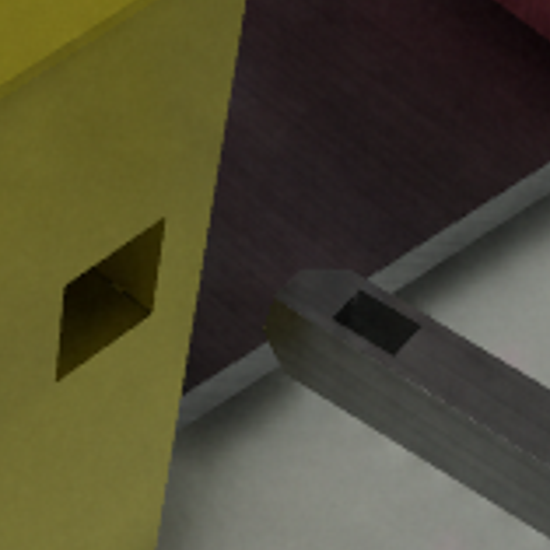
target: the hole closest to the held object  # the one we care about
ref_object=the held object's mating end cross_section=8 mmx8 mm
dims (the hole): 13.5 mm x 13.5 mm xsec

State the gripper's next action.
Swing the held object's tail end 4.9° down in the image and 7.8° closer to the camera, pivoting on its leading end. Move the held object 9.5 mm down in the image and 2.4 mm closer to the camera. Then slide it straight in.
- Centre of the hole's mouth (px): [110, 300]
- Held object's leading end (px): [281, 300]
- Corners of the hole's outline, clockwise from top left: [64, 286], [166, 215], [152, 314], [55, 383]
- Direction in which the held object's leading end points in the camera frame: [-0.78, -0.55, 0.30]
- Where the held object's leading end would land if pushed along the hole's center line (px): [180, 225]
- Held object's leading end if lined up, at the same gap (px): [209, 377]
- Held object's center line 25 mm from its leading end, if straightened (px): [493, 456]
